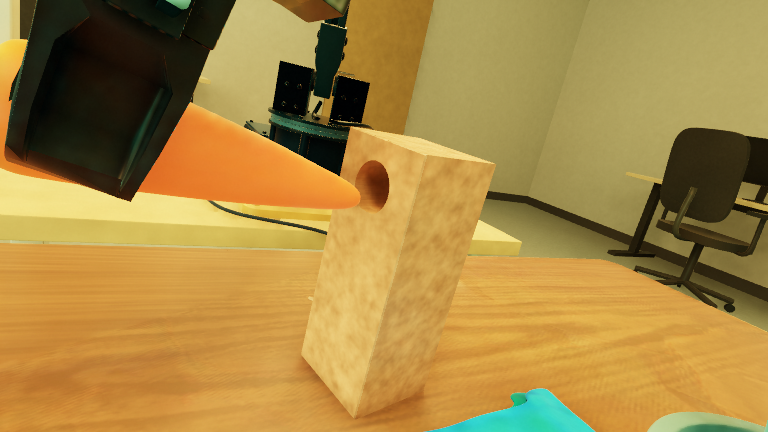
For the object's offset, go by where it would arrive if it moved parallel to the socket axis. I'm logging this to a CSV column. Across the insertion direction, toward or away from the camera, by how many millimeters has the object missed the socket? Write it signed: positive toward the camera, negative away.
3.4
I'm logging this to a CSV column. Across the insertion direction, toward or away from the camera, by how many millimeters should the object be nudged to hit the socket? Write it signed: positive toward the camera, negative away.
-3.4
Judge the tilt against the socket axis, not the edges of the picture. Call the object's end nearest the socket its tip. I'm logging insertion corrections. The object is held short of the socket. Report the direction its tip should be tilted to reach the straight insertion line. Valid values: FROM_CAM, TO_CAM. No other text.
FROM_CAM
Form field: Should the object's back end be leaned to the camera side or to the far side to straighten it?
The back end should be leaned 9° to the camera side.
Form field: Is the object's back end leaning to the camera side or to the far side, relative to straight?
The back end leans 9° to the far side.
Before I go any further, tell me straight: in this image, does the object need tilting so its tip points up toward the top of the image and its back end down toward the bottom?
Yes
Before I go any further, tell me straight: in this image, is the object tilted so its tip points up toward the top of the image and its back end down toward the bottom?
No
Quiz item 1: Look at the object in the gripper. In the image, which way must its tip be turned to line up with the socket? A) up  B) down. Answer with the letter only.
A
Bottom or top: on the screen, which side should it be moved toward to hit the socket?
top
